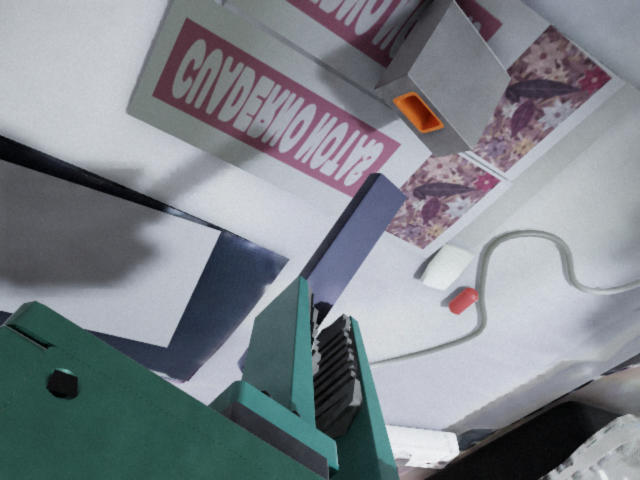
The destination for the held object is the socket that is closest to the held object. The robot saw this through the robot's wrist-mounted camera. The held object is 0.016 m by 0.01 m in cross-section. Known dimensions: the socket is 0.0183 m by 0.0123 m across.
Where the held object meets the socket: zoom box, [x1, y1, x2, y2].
[270, 70, 520, 320]
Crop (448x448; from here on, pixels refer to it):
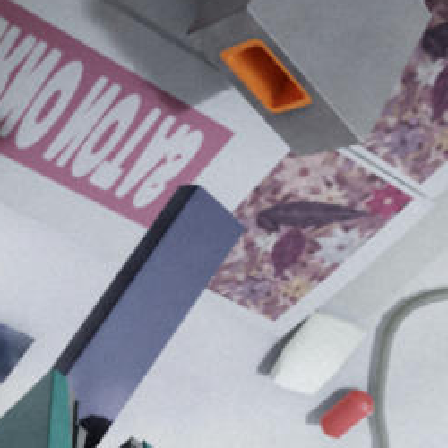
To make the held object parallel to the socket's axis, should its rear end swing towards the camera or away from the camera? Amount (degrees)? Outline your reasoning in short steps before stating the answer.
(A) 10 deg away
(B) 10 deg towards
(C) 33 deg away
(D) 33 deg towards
If it were straight, the held object would be seen about 62° from end-on
It's seen about 72° from end-on
Its rear end leans 72 - 62 = 10° away from the camera, so its leading end points towards the camera
Final answer: B
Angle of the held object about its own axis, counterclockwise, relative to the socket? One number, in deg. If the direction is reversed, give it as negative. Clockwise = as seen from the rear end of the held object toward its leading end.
3
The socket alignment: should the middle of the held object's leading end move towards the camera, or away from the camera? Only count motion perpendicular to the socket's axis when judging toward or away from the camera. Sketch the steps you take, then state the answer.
Leading end at (213, 205), socket at (265, 77)
Gap along the axis ≈ 37.2 mm
Pushed straight in, it lands at (284, 82)
Its miss has a component of 4.9 px towards the camera
Scale that way ≈ 2.62 px/mm
Offset = 4.9 / 2.62 = 1.9 mm
Final answer: Away
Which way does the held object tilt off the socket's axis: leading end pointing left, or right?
Right
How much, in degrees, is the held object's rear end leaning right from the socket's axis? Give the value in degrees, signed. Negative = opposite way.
-4
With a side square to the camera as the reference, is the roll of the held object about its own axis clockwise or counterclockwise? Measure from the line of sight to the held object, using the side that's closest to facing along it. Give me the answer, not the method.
Clockwise
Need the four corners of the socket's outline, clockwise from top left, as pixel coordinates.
(224, 57), (259, 43), (307, 98), (271, 108)
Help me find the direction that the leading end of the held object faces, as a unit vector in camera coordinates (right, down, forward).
[0.57, -0.81, 0.14]
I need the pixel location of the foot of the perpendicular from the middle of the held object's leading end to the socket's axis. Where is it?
(194, 198)
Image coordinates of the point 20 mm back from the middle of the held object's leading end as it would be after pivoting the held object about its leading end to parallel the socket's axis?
(171, 277)
